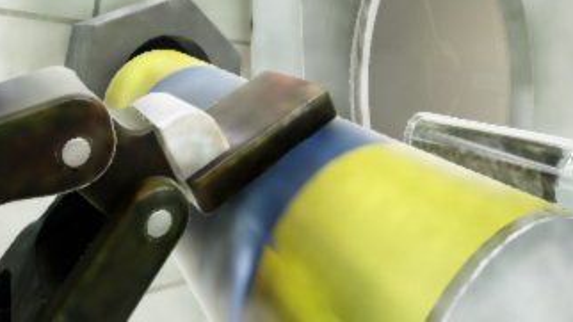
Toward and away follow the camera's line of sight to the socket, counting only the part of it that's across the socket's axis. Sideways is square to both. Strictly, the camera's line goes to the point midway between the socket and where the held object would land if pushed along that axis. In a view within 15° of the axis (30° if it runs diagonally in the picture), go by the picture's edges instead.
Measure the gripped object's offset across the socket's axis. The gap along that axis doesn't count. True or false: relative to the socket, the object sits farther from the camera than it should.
False

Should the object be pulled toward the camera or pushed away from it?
pushed

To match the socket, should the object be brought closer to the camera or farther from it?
Farther

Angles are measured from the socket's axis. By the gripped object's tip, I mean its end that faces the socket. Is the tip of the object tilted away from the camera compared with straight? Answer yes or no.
yes

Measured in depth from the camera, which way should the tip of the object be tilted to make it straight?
Toward the camera

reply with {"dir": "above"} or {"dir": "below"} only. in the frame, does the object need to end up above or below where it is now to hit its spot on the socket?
{"dir": "above"}

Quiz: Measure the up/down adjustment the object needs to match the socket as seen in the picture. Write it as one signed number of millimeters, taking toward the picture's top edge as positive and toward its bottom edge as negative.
+7.6 mm

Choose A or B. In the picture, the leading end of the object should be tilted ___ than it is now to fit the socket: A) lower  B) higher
A

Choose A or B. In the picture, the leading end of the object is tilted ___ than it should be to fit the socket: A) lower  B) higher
B

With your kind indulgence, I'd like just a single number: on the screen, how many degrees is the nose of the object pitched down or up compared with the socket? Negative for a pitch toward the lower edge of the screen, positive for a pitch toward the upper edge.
+8°
